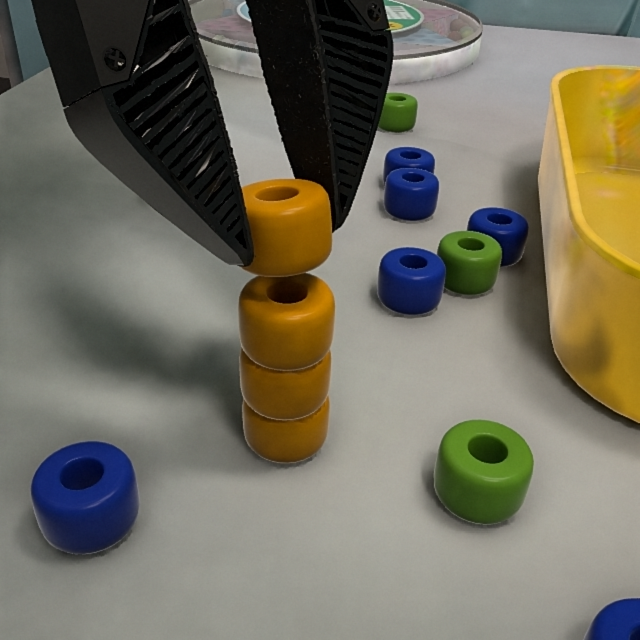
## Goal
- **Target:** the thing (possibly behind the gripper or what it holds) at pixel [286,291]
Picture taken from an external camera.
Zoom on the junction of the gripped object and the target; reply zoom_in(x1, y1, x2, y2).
zoom_in(160, 170, 340, 350)
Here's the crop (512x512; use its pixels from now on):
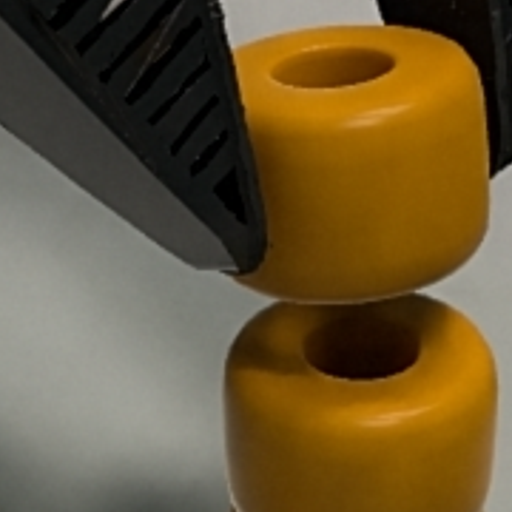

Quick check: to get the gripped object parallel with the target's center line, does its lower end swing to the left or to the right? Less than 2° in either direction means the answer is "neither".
Left

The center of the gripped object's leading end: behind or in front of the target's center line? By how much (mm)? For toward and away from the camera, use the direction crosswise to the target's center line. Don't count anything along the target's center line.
2 mm behind

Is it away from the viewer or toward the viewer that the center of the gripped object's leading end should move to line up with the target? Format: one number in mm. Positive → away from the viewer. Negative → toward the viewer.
-2

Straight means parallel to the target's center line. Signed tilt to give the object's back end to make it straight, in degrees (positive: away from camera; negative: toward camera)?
-6°

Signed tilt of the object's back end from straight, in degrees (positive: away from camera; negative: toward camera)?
+6°
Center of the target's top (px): (361, 345)
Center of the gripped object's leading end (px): (351, 251)
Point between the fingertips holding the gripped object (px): (362, 222)
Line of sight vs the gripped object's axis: 65°
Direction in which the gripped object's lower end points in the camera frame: [0.07, 0.87, 0.50]

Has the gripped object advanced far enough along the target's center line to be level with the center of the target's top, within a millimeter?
No
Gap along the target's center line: 10 mm
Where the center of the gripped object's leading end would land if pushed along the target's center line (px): (350, 334)
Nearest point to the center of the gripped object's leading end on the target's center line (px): (361, 261)
